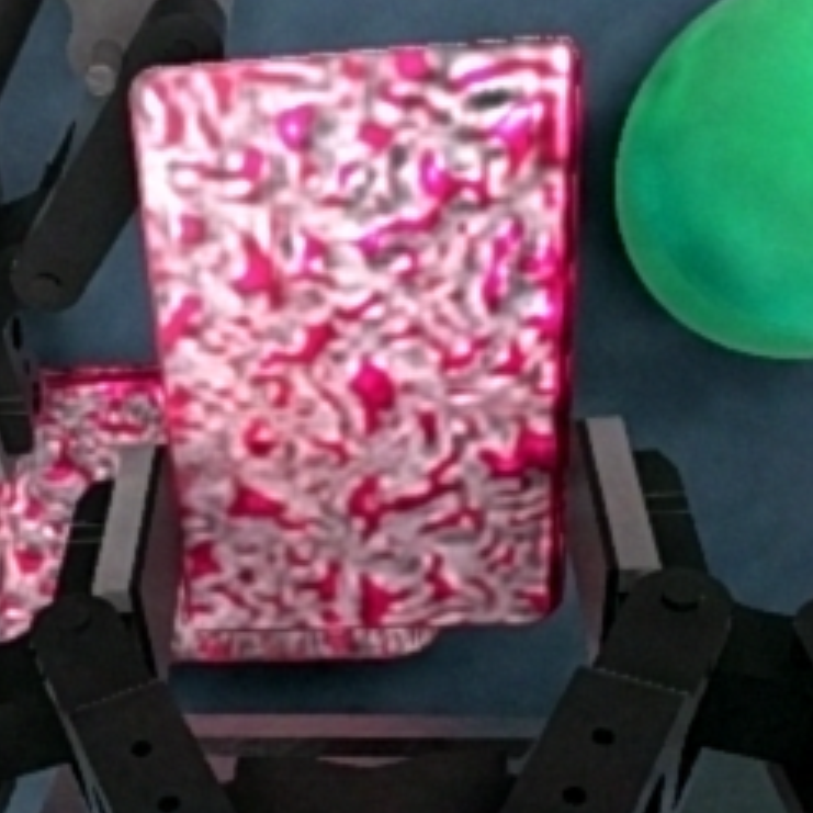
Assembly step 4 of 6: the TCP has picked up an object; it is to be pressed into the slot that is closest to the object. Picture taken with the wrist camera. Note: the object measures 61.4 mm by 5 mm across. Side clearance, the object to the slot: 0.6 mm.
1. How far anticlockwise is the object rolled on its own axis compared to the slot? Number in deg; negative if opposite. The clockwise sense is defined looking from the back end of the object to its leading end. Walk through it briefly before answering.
Across its leading end, its midline runs from (200, 632) to (555, 621)
Matched to the slot, that would run from (201, 628) to (556, 625)
So it's rolled about 2° anticlockwise
So: 2
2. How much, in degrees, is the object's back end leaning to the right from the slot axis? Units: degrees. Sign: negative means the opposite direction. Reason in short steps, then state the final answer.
Leading end at (374, 626)
50 mm back along its center line: (363, 334)
If it were straight, that would be at (365, 333)
The difference has a component of 1.6 px to the left
At about 6.83 px/mm, that's 1.6 / 6.83 = 0.2 mm
Its back end leans asin(0.2 / 50) = 0° that way
So: 0
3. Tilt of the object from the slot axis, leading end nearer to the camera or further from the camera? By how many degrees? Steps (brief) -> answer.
If it were straight, the object would be seen about 60° from end-on
It's seen about 60° from end-on
Its back end leans 60 - 60 = 0°
So: 0°
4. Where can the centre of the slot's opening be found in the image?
(354, 746)
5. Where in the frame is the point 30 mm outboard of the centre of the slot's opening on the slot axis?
(347, 597)
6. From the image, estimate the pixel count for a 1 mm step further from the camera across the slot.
3.3
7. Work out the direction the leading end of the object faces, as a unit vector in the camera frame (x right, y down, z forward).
[0.10, 0.86, 0.50]
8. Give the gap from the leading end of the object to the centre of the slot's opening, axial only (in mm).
25.2
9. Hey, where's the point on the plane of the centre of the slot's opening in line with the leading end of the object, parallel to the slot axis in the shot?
(379, 751)
